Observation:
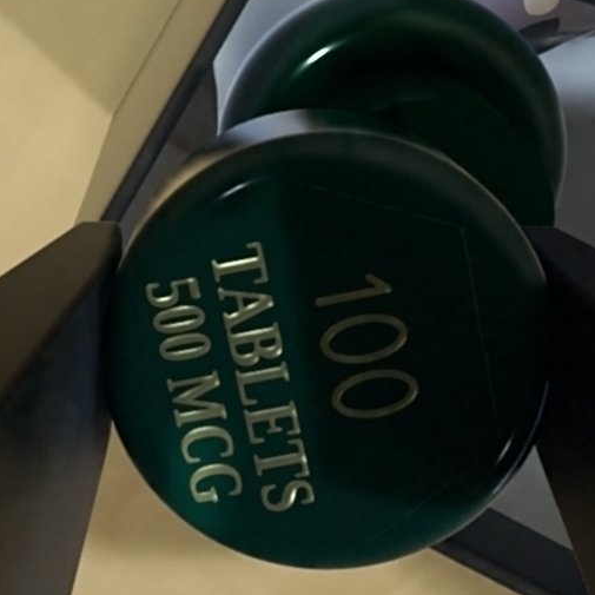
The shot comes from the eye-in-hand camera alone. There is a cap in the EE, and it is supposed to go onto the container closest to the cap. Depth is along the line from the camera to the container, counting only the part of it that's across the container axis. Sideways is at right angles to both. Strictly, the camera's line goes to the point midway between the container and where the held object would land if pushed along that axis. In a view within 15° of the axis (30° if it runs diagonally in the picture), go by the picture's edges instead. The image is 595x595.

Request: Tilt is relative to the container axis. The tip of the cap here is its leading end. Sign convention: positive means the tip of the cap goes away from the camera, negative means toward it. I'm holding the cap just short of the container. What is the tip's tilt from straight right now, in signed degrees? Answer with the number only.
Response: 6
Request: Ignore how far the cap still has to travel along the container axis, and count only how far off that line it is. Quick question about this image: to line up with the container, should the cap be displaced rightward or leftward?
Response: It should be displaced rightward.
